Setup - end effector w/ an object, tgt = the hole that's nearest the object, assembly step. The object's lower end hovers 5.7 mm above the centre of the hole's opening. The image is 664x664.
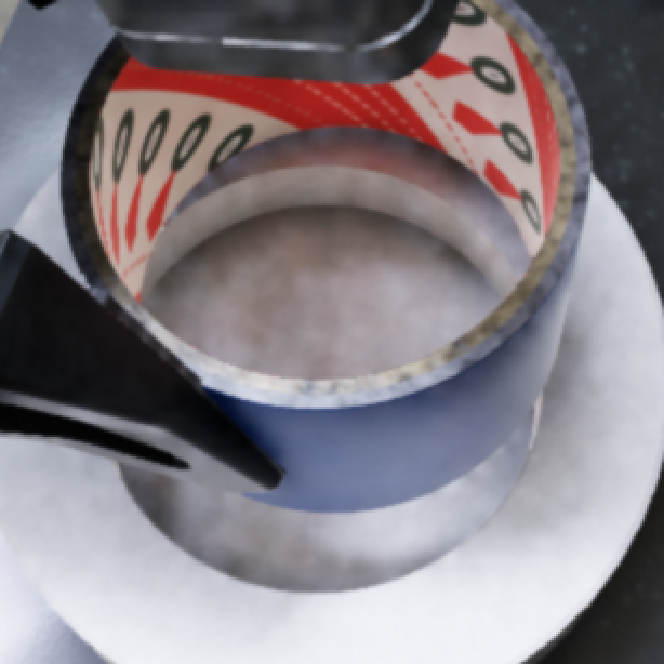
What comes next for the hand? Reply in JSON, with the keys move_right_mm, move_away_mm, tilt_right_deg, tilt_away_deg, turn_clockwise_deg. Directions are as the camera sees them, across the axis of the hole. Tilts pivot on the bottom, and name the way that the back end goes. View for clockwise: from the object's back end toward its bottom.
{"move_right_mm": -4.5, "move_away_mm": -11.8, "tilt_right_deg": 1, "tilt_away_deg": -5, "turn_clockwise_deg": 0}
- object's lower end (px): (337, 301)
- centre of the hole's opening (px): (318, 374)
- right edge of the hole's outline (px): (542, 356)
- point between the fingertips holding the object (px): (339, 270)
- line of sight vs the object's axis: 27 degrees
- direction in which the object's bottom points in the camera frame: [0.05, 0.26, 0.96]
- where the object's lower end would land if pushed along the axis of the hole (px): (337, 313)
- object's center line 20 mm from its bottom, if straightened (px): (334, 258)
